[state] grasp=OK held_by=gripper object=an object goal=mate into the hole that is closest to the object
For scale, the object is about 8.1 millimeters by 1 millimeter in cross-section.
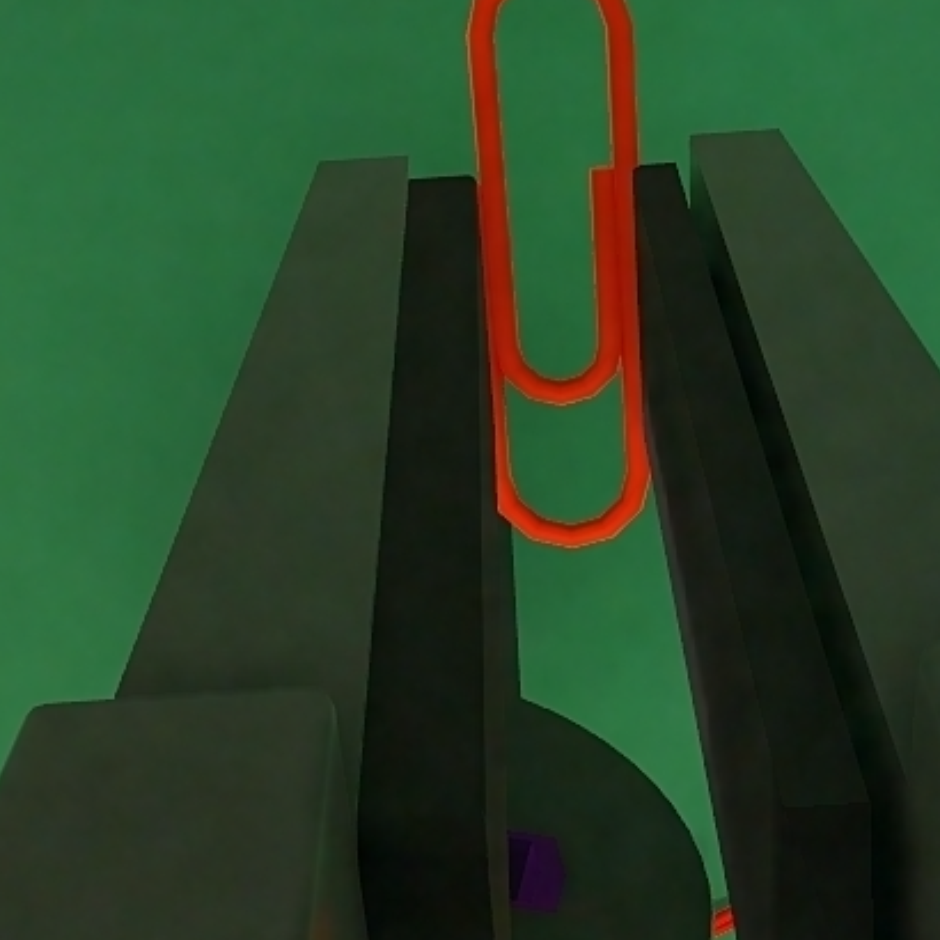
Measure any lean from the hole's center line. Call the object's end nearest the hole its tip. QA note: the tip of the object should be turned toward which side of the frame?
Left
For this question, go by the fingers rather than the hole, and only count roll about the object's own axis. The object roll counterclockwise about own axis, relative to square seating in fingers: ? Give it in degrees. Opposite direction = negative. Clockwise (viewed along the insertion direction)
-7
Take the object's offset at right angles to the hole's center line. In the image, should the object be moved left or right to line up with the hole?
Left
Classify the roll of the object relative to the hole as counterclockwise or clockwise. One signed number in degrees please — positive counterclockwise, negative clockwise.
-6
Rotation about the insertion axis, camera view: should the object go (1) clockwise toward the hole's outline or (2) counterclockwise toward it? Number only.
2
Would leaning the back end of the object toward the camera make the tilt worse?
No
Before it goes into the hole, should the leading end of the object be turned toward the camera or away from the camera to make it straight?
away
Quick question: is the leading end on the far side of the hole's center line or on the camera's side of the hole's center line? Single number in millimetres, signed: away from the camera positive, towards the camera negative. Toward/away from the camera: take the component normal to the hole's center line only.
8.6
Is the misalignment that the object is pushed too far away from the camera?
Yes
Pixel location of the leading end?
(573, 547)
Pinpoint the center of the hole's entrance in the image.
(424, 855)
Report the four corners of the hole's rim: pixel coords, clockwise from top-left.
(313, 809), (540, 842), (539, 904), (303, 870)
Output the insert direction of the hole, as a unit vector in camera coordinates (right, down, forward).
[-0.18, 0.83, 0.53]
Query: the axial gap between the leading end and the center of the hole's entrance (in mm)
13.6
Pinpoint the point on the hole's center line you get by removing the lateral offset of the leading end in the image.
(472, 631)
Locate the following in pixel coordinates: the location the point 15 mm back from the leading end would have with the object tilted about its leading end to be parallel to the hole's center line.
(640, 266)
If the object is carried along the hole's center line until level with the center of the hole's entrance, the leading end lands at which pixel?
(521, 761)
